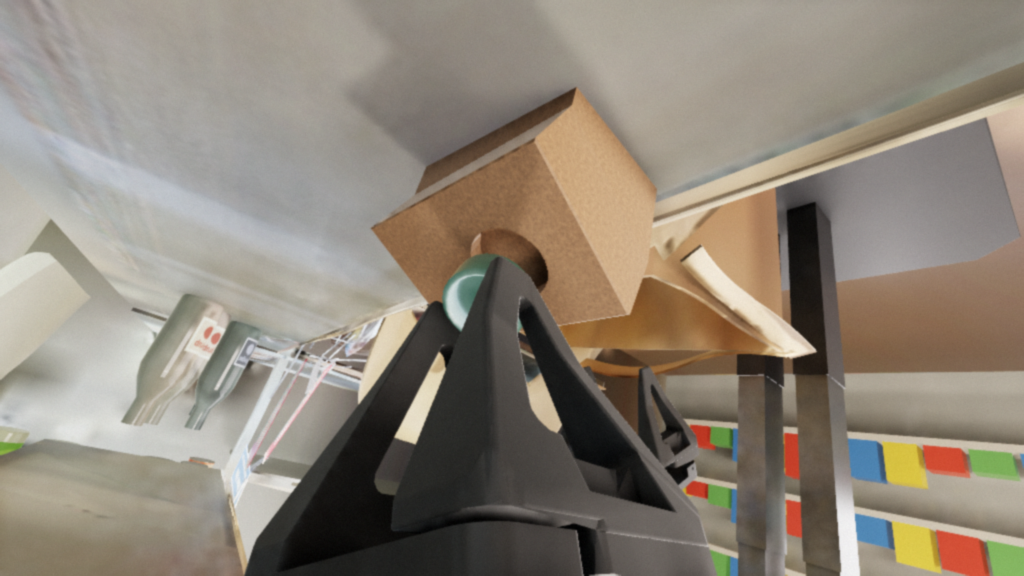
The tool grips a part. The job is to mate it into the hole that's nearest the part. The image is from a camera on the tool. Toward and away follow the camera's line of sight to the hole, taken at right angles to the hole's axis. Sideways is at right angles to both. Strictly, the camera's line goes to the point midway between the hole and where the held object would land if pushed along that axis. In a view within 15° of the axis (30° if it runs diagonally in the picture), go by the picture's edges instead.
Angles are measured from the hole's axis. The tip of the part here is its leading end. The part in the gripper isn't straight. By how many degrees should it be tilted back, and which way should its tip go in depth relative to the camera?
15°, tip toward the camera
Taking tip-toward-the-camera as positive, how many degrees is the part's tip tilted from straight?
-15 degrees
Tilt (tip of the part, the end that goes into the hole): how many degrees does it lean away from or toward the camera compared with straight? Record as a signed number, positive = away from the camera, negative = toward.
15°
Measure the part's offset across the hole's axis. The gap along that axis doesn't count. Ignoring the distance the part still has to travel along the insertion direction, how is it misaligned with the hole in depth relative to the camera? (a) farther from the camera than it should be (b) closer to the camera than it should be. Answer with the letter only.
a
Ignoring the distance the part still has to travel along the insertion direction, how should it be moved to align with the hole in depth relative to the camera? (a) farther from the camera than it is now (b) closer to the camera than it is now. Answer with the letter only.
b
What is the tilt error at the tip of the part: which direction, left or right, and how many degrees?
Left, 4°
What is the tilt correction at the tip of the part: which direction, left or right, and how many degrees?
Right, 4°
